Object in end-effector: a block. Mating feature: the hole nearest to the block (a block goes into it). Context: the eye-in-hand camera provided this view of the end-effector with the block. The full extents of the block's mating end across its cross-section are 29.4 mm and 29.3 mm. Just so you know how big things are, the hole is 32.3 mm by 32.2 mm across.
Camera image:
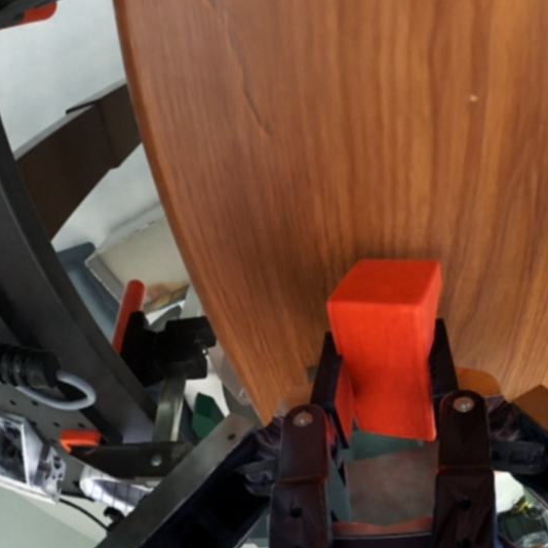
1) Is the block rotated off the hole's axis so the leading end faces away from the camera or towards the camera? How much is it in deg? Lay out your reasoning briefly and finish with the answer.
Leading end at (405, 410)
50 mm back along its center line: (389, 305)
If it were straight, that would be at (393, 327)
The difference has a component of 25.7 px away from the camera
At about 2.36 px/mm, that's 25.7 / 2.36 = 10.9 mm
Its tail end leans asin(10.9 / 50) = 13° that way, so its leading end points towards the camera
Final answer: towards, 13 deg

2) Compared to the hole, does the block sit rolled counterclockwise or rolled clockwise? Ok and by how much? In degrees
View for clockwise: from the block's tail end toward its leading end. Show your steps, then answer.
Across its leading end, its midline runs from (370, 405) to (442, 414)
Matched to the hole, that would run from (368, 417) to (441, 401)
So it's rolled about 27° clockwise
Final answer: clockwise, 27 deg

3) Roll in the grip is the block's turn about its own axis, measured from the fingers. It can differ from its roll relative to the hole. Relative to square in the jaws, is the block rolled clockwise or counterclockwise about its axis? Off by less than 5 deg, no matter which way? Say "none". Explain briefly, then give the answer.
Across its leading end, its midline runs from (370, 405) to (442, 414)
Square in the fingers, that would run from (368, 413) to (442, 405)
So it's rolled about 17° clockwise
Final answer: clockwise

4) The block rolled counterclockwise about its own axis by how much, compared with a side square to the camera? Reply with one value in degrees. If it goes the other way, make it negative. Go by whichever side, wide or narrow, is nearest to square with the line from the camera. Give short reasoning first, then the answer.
Across its leading end, its midline runs from (370, 405) to (442, 414)
Square to the camera, that would run from (368, 415) to (442, 404)
So it's rolled about 21° clockwise
Final answer: -21
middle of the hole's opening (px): (376, 420)
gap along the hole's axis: 7.4 mm
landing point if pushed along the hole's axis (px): (406, 418)
